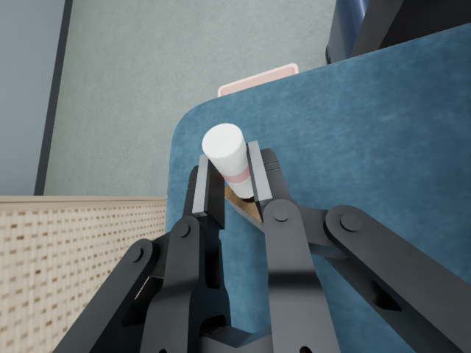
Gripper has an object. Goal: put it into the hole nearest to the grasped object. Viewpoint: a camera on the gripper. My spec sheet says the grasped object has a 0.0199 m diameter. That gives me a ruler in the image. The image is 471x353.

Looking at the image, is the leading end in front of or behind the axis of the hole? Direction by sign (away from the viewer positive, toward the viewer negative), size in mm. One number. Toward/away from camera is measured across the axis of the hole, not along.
-2.7

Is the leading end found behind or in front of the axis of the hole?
In front

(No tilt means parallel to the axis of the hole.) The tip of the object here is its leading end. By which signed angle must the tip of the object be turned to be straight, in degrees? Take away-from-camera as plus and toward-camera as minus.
-5°

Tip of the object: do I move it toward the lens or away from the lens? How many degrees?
Toward the lens, 5°
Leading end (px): (246, 186)
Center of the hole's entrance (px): (250, 190)
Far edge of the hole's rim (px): (245, 179)
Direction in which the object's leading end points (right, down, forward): [0.25, 0.42, 0.87]
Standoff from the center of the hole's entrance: 13.8 mm
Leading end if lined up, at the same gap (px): (247, 182)
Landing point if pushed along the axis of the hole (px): (249, 193)
